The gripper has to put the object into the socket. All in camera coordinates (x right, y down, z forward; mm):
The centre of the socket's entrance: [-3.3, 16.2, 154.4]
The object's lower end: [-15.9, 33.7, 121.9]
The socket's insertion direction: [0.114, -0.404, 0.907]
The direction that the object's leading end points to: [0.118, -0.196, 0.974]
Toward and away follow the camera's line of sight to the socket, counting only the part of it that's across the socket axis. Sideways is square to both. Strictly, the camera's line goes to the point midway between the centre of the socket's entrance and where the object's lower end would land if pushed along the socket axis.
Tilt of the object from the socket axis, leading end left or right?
Right
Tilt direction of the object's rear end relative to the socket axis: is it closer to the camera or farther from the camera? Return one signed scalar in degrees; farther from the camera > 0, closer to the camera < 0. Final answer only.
-12
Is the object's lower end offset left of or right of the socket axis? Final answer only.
Left
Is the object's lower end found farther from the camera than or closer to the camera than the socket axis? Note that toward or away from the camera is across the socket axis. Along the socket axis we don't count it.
Farther
